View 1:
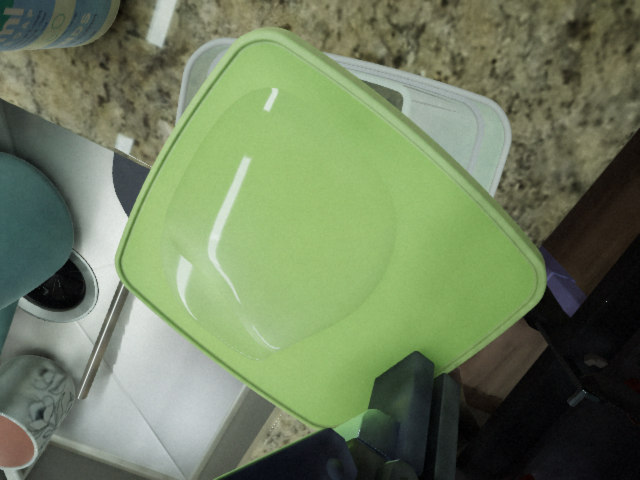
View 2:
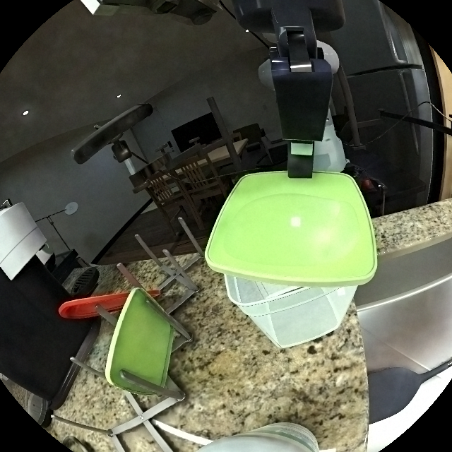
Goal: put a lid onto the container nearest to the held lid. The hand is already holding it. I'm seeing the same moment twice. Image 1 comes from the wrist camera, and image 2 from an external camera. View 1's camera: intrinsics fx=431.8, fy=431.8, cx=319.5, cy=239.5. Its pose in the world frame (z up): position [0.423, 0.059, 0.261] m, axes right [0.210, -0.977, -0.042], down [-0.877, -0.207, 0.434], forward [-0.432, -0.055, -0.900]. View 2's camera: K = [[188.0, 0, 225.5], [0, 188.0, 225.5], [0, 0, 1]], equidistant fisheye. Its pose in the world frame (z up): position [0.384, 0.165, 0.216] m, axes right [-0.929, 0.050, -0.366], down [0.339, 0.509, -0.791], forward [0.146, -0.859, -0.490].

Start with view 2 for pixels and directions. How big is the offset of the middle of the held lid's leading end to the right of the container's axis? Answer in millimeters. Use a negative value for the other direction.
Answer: +8.9
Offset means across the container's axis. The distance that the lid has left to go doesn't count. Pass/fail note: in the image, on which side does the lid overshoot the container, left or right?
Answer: Right
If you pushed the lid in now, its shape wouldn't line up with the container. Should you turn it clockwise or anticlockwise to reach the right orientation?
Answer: Turn it anticlockwise.
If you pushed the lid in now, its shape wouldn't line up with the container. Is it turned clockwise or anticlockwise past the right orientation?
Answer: It's turned clockwise past it.
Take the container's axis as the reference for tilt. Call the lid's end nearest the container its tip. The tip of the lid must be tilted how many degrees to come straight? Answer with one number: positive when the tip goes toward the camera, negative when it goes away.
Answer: +11°
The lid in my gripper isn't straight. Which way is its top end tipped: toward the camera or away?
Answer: Toward the camera.
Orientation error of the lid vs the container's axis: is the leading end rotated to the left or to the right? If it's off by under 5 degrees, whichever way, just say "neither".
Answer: left
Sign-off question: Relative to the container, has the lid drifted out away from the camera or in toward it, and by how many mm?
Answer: In toward the camera, 1.4 mm
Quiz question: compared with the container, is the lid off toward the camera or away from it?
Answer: Toward it
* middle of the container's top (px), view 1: [322, 225]
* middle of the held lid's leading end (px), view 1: [304, 267]
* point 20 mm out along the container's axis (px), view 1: [320, 252]
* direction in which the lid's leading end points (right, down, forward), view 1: [0.26, -0.46, 0.85]
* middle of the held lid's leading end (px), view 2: [294, 215]
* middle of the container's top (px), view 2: [286, 234]
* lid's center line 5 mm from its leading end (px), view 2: [294, 210]
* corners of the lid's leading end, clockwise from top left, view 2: [240, 177], [353, 177], [382, 290], [195, 272]
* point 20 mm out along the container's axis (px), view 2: [281, 212]
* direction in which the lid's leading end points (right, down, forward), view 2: [0.26, 0.70, 0.67]
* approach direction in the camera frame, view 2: [0.37, 0.79, 0.49]
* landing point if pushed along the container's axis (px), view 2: [297, 232]
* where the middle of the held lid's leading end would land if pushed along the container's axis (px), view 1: [308, 245]
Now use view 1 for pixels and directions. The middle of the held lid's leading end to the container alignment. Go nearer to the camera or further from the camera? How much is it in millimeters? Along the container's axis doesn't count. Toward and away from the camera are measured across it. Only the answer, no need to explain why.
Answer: nearer, 8.0 mm
